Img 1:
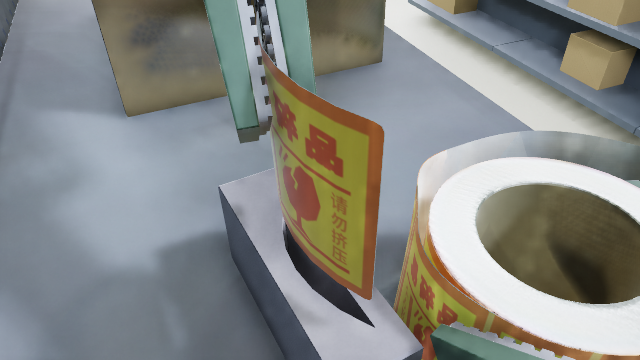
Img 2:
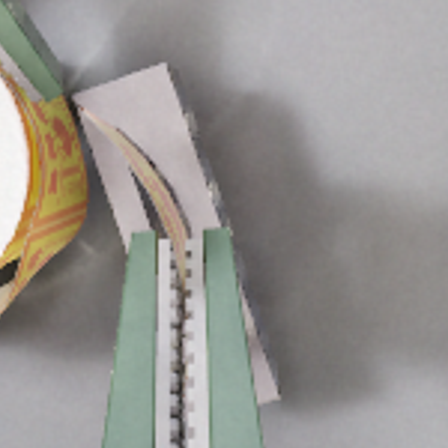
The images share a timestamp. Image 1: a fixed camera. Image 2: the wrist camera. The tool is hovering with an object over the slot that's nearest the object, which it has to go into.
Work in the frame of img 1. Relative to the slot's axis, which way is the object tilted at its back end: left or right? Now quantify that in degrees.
1° left
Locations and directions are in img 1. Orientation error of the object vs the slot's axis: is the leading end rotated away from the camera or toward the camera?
Away
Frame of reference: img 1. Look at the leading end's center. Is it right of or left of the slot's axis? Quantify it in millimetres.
0.4 mm left
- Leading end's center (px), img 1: [307, 234]
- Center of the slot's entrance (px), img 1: [309, 263]
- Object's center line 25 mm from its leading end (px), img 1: [301, 165]
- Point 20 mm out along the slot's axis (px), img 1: [307, 210]
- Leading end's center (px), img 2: [168, 233]
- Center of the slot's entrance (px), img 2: [171, 228]
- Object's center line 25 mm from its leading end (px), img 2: [161, 240]
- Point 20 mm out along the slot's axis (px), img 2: [163, 241]
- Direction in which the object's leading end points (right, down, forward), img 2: [0.03, -0.03, 1.00]
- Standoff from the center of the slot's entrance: 12.0 mm
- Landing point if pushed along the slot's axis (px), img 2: [173, 226]
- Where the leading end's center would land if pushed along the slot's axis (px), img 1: [308, 264]
